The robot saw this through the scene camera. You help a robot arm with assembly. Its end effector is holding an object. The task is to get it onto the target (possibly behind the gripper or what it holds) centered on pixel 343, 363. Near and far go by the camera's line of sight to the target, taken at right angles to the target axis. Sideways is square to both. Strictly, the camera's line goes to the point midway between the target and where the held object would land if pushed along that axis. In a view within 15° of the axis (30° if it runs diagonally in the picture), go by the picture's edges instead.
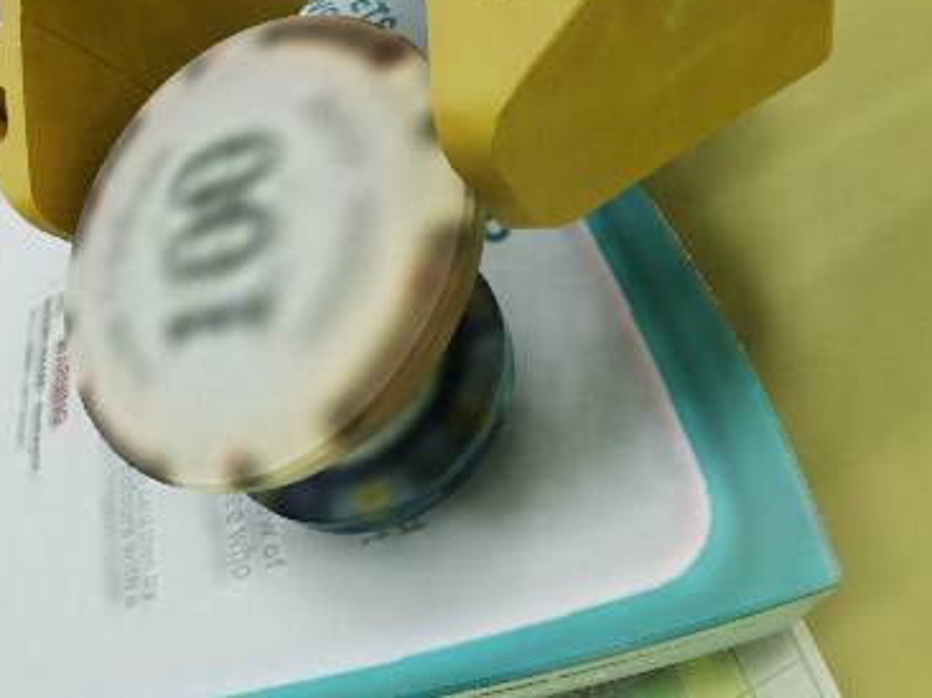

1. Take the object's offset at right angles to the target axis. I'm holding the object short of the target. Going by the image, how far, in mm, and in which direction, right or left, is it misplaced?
2 mm, right
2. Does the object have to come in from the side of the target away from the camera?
No
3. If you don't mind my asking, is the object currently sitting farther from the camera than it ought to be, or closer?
closer
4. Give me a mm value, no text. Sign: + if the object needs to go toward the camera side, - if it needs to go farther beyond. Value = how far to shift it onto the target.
-9
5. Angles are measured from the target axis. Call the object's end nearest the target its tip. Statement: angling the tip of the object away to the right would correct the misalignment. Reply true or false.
false
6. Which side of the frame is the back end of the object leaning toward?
Left
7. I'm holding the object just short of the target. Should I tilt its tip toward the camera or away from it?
Toward the camera.
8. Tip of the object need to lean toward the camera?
Yes
